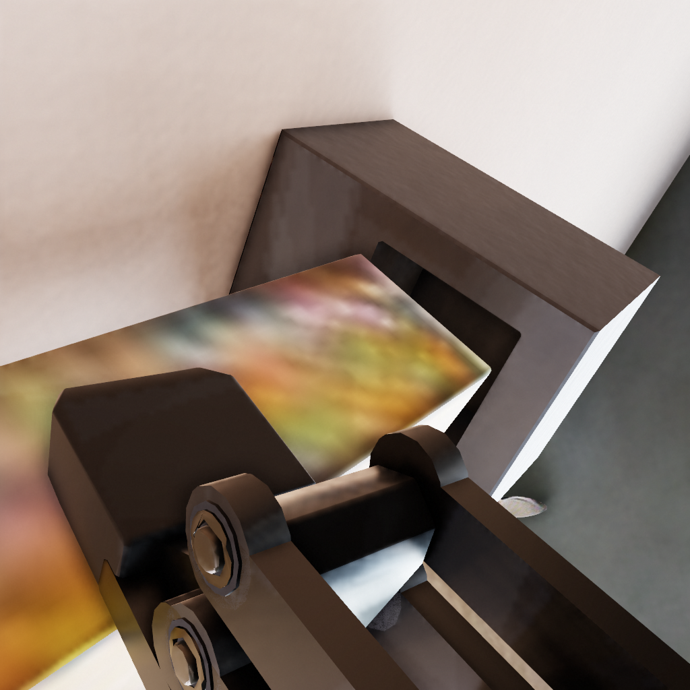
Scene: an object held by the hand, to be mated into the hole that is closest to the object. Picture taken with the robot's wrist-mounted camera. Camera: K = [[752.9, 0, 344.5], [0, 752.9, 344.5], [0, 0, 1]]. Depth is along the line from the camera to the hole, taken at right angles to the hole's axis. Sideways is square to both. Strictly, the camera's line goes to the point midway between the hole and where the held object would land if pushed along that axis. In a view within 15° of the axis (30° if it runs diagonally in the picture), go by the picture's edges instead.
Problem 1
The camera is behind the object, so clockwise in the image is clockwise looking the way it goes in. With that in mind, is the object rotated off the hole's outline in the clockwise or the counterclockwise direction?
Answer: It's rotated off in the clockwise direction.
